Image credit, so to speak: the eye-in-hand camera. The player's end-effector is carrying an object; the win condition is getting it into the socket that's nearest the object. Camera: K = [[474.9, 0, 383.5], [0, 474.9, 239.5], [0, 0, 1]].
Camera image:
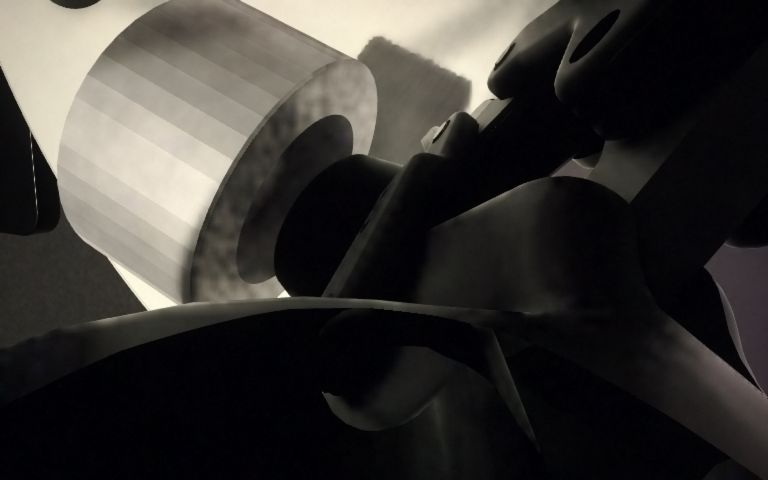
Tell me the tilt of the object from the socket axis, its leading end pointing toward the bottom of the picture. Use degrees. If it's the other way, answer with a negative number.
-3
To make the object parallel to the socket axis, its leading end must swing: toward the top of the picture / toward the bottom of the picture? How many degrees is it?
Down, 3°
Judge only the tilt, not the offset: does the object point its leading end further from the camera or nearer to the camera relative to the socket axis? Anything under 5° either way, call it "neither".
Further
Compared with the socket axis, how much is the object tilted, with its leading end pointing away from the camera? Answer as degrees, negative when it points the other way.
+11
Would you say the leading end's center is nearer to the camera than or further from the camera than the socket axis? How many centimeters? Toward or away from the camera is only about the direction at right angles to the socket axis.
Further, 0.34 cm
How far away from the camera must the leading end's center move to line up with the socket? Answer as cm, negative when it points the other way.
-0.34
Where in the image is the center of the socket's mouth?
(301, 202)
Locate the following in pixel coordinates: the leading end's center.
(329, 222)
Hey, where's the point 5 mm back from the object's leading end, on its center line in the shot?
(341, 230)
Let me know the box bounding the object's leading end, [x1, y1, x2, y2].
[271, 152, 377, 287]
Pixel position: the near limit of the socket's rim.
(263, 180)
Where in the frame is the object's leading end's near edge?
(292, 200)
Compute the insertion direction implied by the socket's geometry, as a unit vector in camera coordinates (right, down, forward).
[-0.85, -0.50, 0.18]
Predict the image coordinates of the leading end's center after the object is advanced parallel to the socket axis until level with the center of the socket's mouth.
(303, 207)
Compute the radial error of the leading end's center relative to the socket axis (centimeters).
0.35 cm
